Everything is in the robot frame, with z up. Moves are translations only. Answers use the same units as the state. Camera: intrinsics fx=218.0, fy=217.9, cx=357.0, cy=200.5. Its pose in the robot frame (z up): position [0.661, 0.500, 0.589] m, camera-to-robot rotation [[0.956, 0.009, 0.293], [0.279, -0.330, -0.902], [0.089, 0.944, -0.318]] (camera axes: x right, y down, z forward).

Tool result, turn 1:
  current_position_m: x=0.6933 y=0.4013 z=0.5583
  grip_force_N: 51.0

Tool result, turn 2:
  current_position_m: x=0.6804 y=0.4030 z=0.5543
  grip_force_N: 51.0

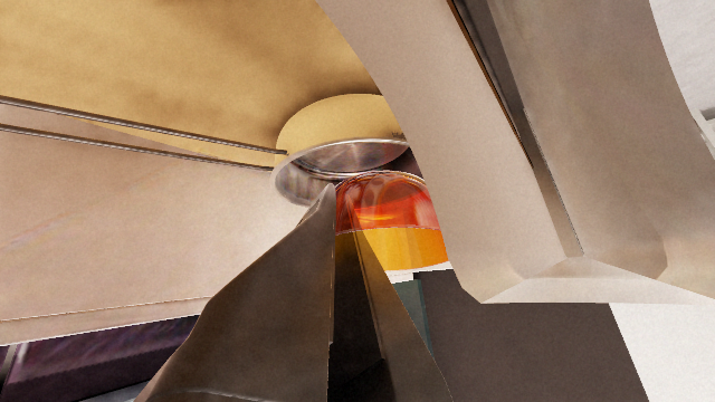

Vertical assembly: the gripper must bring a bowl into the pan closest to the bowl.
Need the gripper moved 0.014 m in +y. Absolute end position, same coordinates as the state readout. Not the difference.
x=0.6804 y=0.4170 z=0.5543
